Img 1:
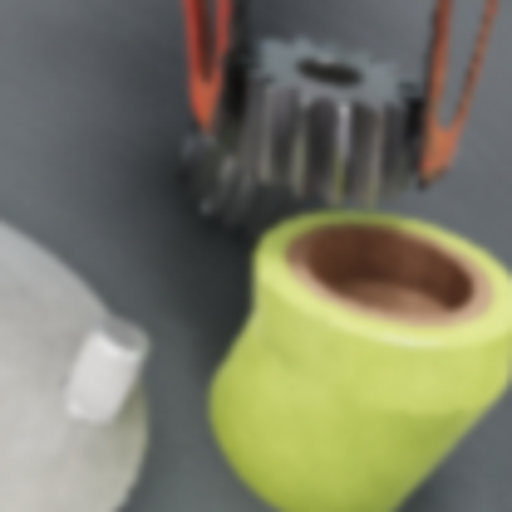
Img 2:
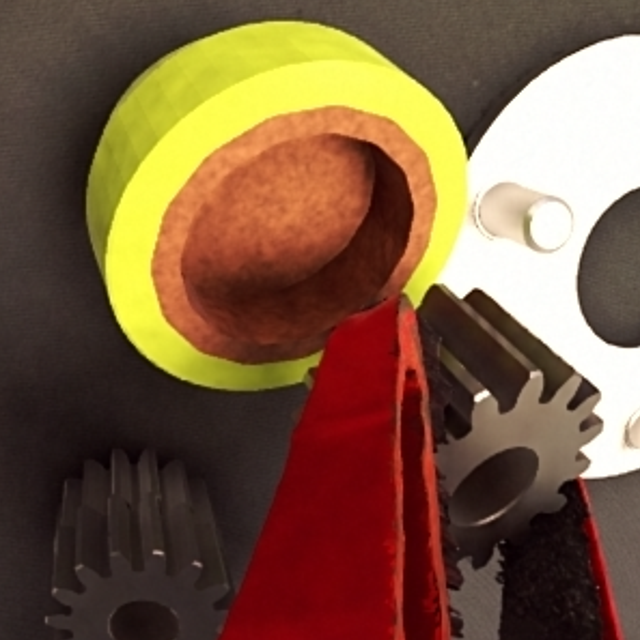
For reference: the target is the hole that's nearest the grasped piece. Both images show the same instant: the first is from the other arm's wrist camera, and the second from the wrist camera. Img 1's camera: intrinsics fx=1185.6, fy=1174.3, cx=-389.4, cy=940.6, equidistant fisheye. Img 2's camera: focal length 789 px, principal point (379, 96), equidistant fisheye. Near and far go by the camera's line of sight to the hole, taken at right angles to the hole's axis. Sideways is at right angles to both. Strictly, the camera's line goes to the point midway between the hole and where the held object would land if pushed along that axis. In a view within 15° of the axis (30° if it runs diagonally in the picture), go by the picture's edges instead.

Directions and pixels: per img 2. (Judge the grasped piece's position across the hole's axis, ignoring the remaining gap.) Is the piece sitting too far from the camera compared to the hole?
Yes
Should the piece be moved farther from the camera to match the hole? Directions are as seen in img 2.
No
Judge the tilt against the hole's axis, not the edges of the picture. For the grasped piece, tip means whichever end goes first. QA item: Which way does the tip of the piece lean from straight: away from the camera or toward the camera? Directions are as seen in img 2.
The tip leans 5° away from the camera.
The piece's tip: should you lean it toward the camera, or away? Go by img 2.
toward
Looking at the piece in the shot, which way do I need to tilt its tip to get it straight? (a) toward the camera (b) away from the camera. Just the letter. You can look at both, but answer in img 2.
a
